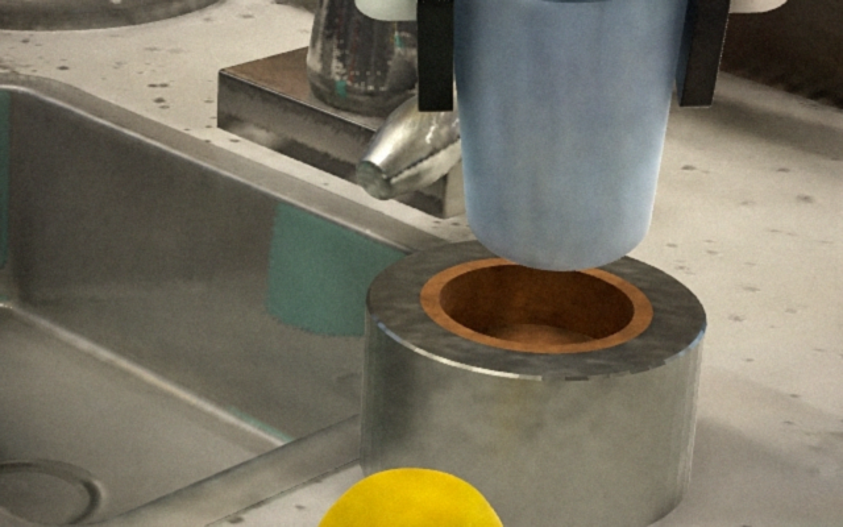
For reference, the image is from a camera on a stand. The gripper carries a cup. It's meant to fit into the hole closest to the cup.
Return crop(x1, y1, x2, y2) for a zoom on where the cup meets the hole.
crop(230, 0, 730, 500)
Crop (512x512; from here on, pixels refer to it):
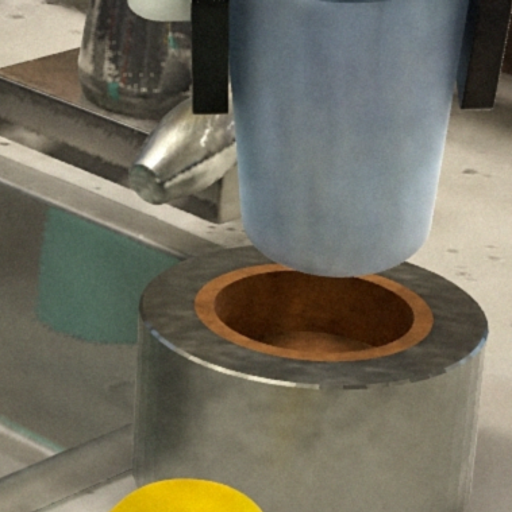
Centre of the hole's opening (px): (313, 310)
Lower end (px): (336, 222)
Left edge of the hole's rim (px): (213, 302)
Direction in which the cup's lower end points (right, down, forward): [0.00, 0.80, 0.61]
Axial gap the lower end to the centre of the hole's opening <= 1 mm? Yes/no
No
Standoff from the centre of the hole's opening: 18.6 mm
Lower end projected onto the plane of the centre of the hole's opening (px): (329, 307)
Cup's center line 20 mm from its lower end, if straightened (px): (343, 129)
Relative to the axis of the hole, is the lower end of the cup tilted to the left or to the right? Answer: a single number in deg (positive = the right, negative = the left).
2
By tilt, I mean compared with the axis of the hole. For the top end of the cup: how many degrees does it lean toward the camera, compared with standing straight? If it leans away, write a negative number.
+14°
